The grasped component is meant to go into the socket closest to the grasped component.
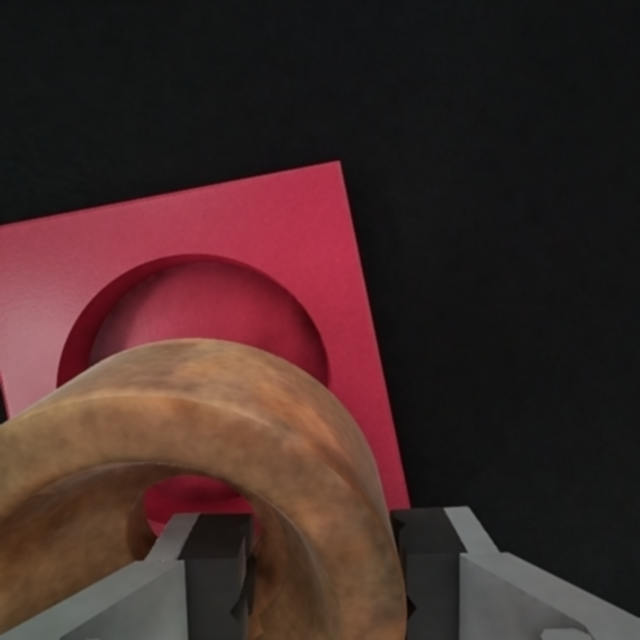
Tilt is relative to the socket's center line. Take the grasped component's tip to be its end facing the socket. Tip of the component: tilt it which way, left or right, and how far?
2.0° to the left
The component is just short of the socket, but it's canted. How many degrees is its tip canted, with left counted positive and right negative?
-2.0°
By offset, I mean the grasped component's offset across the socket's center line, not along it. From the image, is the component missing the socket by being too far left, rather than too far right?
No
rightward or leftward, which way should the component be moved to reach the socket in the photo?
leftward
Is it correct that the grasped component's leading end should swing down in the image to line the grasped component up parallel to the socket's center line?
Yes
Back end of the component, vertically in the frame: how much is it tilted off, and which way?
12.3°, down
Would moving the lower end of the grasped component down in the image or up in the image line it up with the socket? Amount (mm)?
Up, 21 mm
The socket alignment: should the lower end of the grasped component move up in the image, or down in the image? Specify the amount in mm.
Up, 21 mm
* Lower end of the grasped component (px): (205, 506)
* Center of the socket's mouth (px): (195, 390)
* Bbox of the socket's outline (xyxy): [56, 253, 332, 527]
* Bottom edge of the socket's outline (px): (195, 527)
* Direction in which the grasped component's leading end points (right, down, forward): [0.00, -0.21, 0.98]
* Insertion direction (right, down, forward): [-0.04, 0.00, 1.00]
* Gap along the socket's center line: 31 mm
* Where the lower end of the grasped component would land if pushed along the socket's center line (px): (228, 463)
